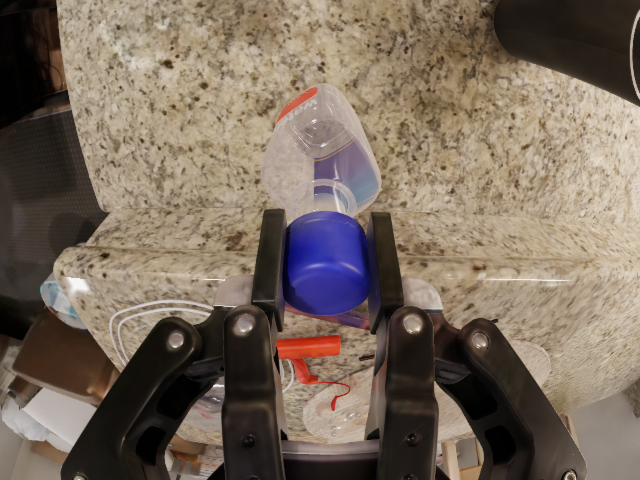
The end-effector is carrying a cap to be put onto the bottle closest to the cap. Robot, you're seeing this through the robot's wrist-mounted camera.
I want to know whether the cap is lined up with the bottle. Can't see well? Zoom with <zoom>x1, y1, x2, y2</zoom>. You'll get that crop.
<zoom>190, 110, 440, 360</zoom>
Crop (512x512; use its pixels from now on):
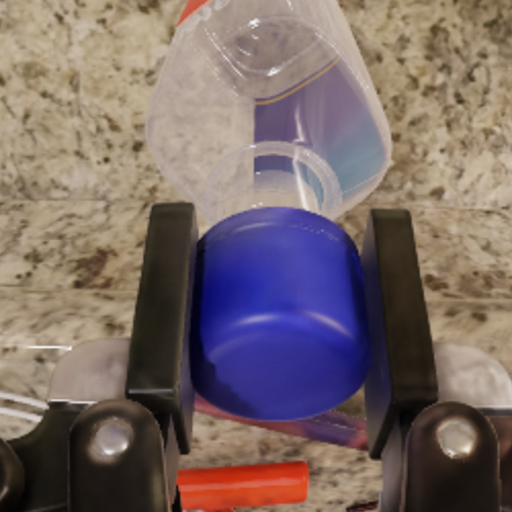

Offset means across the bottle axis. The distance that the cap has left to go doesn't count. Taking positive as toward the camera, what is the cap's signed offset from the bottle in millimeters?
+11 mm

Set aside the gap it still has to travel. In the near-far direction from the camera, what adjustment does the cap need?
Move it farther from the camera.

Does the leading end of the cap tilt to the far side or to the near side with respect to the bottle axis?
Near side

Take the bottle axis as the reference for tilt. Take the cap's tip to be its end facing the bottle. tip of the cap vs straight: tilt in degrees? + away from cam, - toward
-8°
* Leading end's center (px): [275, 270]
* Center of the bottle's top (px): [273, 251]
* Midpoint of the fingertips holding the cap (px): [275, 239]
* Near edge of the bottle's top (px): [272, 200]
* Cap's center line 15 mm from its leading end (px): [277, 337]
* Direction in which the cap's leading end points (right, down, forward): [-0.01, -0.72, 0.70]
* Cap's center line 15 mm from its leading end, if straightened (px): [276, 328]
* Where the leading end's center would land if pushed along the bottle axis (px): [273, 205]
